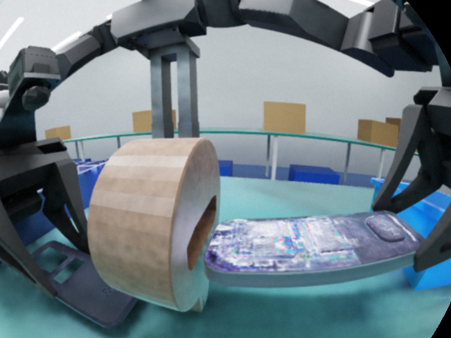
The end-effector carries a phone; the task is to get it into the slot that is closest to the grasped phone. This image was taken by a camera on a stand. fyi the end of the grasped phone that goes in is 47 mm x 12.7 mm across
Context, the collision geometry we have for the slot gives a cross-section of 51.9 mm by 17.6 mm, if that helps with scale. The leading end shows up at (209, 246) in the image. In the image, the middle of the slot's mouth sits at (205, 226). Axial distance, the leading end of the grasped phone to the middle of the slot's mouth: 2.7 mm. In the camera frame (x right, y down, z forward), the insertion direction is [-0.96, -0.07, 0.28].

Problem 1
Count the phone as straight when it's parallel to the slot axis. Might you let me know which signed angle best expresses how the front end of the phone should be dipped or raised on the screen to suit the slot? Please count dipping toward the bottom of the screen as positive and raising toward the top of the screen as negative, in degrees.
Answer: -6°
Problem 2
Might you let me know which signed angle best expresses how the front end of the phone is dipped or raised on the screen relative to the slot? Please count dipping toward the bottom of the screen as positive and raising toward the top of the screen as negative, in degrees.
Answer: +6°
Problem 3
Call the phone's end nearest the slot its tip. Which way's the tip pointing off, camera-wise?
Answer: Away from the camera.
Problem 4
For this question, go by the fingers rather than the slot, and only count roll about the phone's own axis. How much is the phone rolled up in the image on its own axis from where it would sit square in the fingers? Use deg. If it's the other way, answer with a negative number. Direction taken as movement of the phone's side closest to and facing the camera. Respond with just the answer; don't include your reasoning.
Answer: 5
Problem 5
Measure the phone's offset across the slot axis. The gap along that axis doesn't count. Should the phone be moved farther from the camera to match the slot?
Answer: No
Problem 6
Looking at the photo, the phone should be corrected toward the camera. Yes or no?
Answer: Yes
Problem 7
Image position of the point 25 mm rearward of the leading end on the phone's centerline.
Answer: (261, 247)
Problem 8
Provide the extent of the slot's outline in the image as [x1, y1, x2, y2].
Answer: [187, 195, 216, 270]
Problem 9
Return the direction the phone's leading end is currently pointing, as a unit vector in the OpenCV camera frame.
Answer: [-0.96, 0.04, 0.29]
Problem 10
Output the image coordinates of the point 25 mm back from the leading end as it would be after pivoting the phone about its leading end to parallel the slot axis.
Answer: (260, 252)
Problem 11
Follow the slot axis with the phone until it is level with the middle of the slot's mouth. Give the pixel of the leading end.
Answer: (204, 246)
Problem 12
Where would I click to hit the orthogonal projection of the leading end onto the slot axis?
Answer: (210, 227)
